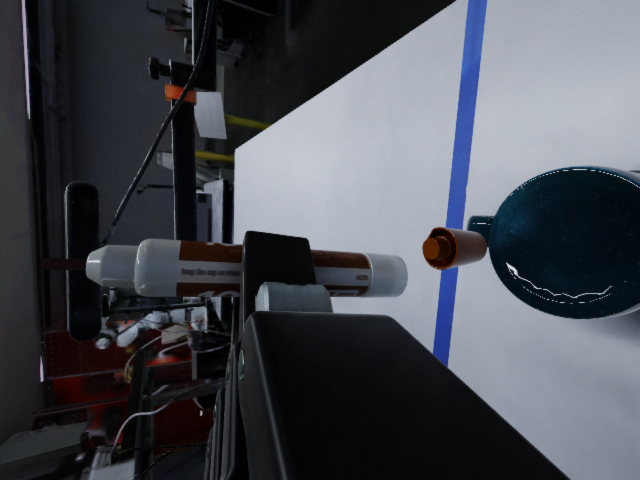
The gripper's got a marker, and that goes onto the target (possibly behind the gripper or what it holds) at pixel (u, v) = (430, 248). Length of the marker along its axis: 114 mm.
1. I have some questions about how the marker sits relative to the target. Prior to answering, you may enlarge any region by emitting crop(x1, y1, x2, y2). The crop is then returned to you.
crop(330, 220, 470, 360)
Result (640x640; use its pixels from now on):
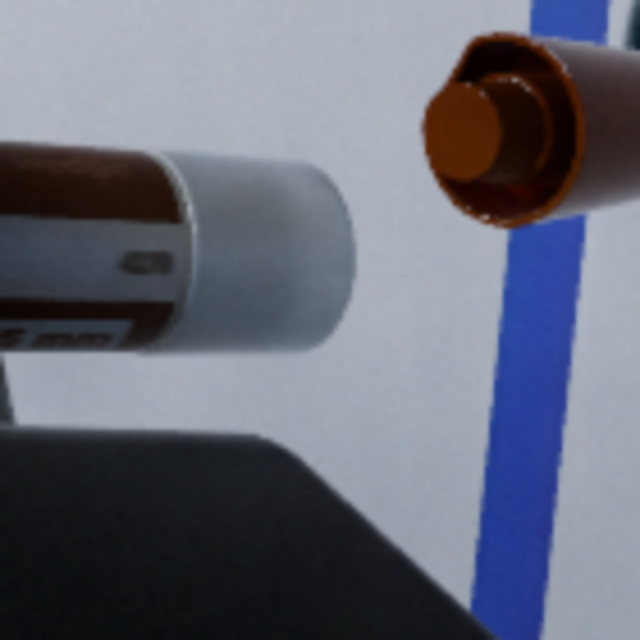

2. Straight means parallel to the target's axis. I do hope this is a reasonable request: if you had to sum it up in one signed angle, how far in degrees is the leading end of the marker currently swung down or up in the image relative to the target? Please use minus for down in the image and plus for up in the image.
-6°

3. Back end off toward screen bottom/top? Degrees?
Toward screen top, 6°

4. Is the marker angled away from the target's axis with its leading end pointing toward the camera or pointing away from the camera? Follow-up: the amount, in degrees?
4° toward

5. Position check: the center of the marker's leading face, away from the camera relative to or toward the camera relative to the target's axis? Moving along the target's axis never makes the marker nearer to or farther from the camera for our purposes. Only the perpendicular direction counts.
away
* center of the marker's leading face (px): (292, 255)
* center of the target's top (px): (460, 131)
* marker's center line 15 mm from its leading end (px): (151, 250)
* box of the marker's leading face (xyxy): [235, 158, 358, 354]
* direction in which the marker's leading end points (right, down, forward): [0.92, 0.08, 0.39]
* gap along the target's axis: 16 mm
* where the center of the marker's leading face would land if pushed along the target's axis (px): (416, 244)
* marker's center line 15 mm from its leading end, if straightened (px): (159, 268)
